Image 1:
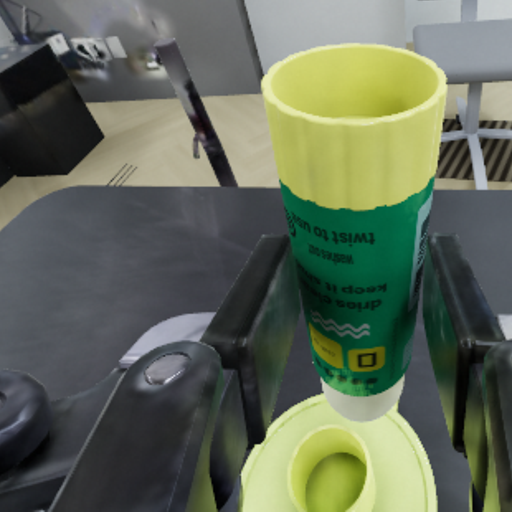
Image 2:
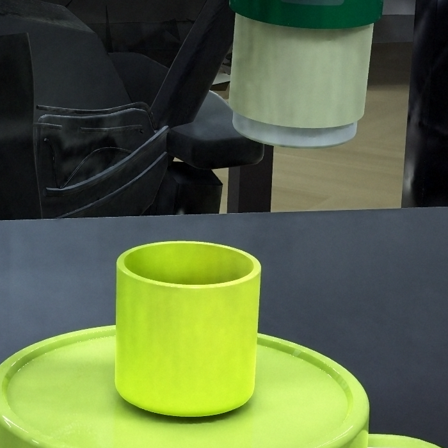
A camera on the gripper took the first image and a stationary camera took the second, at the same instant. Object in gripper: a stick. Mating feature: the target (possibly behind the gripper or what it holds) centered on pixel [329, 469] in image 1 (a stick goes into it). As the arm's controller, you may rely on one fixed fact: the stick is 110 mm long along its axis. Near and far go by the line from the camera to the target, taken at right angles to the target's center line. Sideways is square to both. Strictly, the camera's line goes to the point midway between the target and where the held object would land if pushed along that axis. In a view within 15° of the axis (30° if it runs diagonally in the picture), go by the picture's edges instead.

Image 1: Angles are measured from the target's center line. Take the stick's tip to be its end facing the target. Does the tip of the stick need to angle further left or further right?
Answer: Further right
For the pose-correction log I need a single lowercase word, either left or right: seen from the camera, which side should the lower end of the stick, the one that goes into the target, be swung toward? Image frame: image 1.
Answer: right
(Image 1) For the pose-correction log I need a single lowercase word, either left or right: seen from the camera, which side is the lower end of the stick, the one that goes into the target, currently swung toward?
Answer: left
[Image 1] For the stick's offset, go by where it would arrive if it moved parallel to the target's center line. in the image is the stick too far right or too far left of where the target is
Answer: too far right
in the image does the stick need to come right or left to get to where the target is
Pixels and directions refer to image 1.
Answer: left
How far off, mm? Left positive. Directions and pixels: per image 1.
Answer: -20.0 mm
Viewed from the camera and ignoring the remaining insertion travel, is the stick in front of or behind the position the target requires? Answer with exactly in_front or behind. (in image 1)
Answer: behind
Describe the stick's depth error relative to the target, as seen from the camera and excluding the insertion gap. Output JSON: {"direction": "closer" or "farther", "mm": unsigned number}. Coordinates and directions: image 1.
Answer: {"direction": "farther", "mm": 9.5}
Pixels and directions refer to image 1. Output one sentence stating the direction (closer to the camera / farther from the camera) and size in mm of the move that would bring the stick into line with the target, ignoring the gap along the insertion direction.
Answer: Move it 9.5 mm closer to the camera.
